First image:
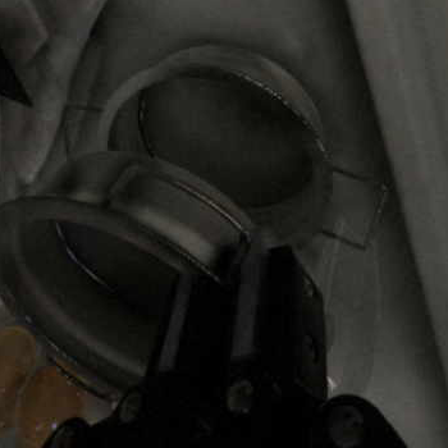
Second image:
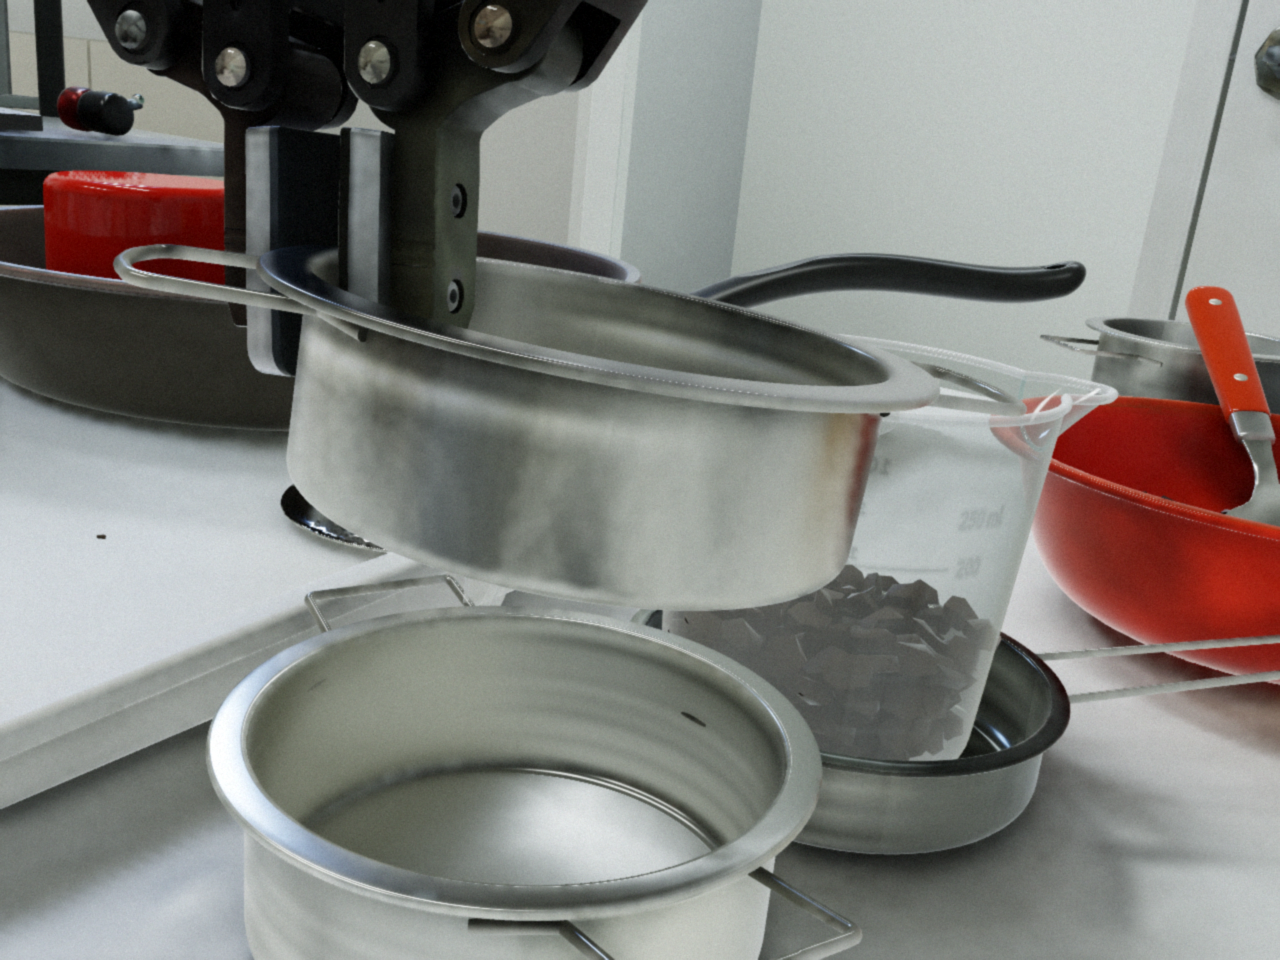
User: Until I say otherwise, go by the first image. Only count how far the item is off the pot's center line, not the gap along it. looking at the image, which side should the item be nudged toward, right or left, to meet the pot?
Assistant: right
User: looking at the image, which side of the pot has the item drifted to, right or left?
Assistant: left
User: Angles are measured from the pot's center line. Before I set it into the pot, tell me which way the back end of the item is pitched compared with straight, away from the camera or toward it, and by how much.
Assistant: Away from the camera by 5.5°
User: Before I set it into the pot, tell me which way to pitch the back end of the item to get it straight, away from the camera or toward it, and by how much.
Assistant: Toward the camera by 5.5°
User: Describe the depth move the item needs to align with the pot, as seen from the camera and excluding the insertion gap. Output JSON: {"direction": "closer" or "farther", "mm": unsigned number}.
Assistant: {"direction": "closer", "mm": 4.0}
